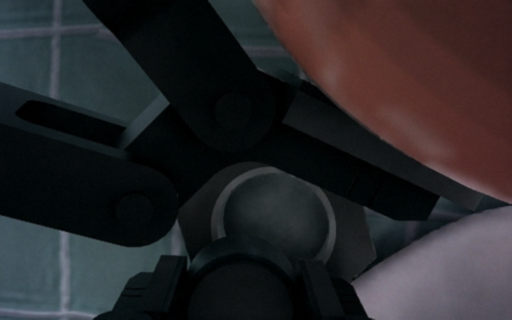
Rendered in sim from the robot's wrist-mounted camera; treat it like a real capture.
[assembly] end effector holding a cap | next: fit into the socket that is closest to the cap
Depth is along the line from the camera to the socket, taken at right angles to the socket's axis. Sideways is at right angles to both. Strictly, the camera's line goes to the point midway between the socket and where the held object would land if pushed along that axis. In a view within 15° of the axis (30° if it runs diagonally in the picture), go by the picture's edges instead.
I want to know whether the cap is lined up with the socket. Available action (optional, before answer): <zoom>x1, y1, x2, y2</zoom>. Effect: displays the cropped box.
<zoom>130, 60, 390, 320</zoom>
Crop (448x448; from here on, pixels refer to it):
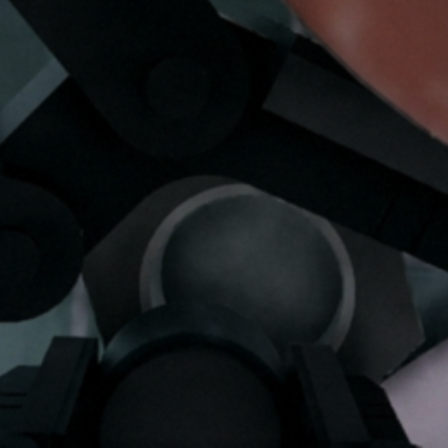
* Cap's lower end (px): (190, 391)
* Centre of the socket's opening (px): (245, 291)
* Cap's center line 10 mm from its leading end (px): (190, 418)
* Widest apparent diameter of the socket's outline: 195 px
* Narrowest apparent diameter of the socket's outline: 188 px
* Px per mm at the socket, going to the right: 6.2
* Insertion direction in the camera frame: [0.12, -0.11, 0.99]
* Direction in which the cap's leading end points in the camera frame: [-0.03, -0.18, 0.98]

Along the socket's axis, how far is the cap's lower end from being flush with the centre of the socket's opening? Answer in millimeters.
Unclear when looking along the axis: probably 0 to 12 mm. A side view would help.
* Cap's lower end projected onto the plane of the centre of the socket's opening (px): (194, 383)

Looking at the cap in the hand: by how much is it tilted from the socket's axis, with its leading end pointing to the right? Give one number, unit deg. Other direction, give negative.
-9

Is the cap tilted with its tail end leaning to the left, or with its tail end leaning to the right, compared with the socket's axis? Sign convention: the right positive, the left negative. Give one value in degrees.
9

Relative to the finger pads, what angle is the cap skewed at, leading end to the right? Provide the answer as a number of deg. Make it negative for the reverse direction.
-1

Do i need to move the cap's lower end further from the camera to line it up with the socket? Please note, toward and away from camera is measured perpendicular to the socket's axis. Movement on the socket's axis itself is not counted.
No
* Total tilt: 9°
